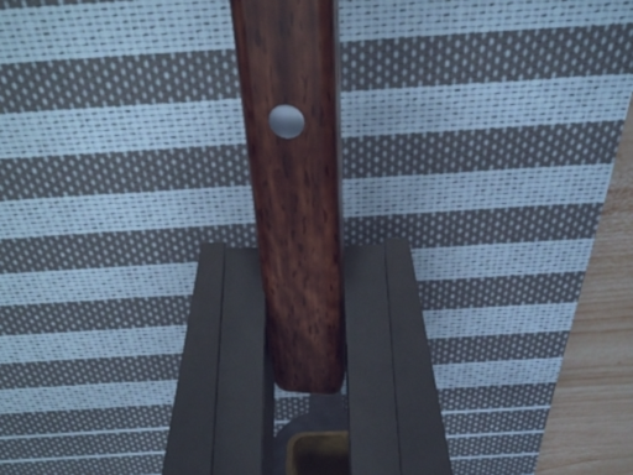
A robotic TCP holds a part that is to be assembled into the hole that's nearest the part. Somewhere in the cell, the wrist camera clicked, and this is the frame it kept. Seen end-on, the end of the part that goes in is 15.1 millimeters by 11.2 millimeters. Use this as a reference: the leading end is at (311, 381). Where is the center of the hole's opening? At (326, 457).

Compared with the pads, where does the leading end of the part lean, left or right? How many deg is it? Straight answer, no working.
0.1 degrees right
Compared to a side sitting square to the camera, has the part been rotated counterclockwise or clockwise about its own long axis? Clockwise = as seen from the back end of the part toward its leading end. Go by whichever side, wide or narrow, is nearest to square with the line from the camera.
Clockwise
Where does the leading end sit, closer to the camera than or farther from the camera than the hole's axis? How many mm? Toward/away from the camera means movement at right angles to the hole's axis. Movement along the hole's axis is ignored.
0.2 mm farther
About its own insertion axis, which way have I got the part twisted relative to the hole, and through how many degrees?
Clockwise, through 7.5 degrees.
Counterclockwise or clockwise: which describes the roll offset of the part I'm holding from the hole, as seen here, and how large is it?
Clockwise, 7.5°.
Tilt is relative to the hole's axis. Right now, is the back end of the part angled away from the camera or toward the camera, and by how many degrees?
Toward the camera, 2.5 degrees
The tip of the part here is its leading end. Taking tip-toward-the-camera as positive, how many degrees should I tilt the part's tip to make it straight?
2.5 degrees
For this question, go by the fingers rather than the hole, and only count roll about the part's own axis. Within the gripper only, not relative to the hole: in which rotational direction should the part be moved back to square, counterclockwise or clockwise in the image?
Counterclockwise
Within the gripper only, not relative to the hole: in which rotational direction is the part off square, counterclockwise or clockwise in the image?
Clockwise
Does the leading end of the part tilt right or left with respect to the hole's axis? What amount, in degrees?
0.6 degrees left
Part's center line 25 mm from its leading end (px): (305, 293)
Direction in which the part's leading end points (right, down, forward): [0.04, 0.81, 0.59]
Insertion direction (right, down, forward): [0.05, 0.83, 0.56]
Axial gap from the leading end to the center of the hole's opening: 26.1 mm
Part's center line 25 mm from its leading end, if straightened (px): (303, 289)
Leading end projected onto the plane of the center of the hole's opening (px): (317, 456)
